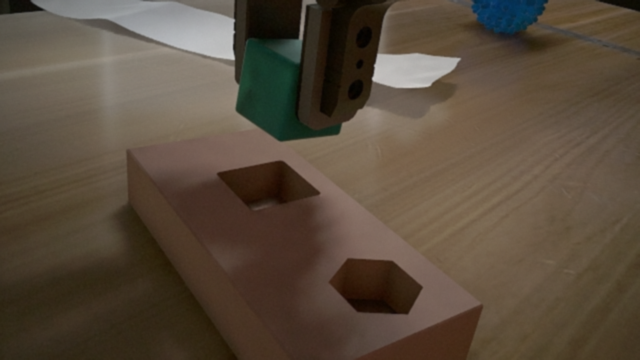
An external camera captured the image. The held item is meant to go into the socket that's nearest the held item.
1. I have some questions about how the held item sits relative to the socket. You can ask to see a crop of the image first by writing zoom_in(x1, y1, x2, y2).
zoom_in(110, 0, 380, 270)
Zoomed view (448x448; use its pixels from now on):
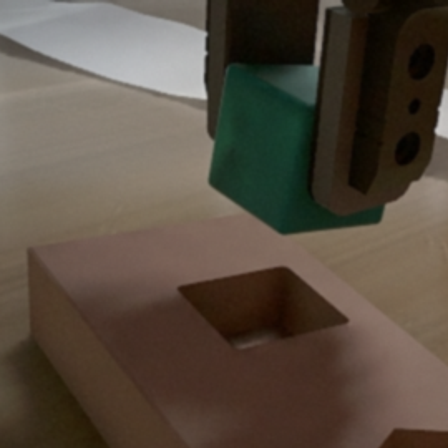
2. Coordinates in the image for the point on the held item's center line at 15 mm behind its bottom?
(308, 136)
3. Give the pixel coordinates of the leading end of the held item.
(293, 205)
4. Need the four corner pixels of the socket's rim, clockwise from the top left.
(174, 286), (285, 265), (352, 322), (235, 350)
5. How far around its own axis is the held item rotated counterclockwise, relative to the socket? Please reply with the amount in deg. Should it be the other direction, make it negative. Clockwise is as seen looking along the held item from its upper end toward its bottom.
6
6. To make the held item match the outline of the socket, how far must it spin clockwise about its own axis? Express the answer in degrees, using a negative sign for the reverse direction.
6
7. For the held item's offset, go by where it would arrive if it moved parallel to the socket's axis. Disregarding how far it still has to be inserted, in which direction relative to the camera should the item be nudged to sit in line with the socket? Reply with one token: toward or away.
toward
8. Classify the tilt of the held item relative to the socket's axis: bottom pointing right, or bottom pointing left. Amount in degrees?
6° left
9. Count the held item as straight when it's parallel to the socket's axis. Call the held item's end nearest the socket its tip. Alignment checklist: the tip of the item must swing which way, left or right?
right
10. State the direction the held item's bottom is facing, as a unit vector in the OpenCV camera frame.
[-0.21, 0.88, 0.42]
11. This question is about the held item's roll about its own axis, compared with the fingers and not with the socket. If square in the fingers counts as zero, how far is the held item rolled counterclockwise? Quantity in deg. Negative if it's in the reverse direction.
-2
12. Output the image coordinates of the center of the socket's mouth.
(262, 304)
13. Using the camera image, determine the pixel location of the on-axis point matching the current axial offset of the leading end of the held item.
(271, 207)
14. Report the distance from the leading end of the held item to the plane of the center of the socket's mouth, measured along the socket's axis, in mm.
22.7
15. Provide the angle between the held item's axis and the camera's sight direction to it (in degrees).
70
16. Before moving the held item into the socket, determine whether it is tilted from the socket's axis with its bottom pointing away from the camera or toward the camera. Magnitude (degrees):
4° toward
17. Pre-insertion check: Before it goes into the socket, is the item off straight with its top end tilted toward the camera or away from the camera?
Its top end is tilted 4° away from the camera.
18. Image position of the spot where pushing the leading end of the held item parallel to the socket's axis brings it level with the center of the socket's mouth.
(284, 302)
